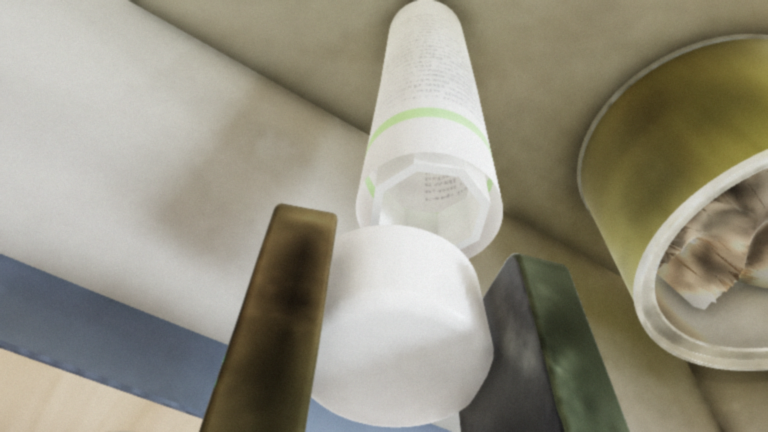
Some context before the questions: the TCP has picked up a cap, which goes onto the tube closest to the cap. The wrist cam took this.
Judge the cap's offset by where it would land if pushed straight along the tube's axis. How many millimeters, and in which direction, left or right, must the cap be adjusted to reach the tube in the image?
5 mm, right

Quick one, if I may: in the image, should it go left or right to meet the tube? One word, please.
right

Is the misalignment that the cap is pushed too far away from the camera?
Yes

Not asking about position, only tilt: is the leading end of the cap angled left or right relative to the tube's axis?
left

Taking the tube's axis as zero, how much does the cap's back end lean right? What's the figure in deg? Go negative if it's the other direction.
+2.8

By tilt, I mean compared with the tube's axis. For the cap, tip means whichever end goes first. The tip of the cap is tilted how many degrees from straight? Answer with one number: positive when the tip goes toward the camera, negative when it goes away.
-3.7°

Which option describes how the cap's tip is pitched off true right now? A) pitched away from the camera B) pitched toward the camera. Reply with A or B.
A

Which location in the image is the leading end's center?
(392, 293)

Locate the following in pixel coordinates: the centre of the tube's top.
(428, 214)

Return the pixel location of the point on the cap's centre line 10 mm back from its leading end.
(392, 347)

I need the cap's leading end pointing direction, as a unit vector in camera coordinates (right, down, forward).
[0.01, -0.55, 0.84]

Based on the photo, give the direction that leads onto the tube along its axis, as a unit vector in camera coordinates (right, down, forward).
[0.06, -0.60, 0.80]

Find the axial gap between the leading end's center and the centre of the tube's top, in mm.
14 mm

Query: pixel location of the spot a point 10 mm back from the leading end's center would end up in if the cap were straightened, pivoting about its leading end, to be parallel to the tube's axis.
(388, 351)

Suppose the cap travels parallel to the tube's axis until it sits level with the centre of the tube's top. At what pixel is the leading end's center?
(396, 230)
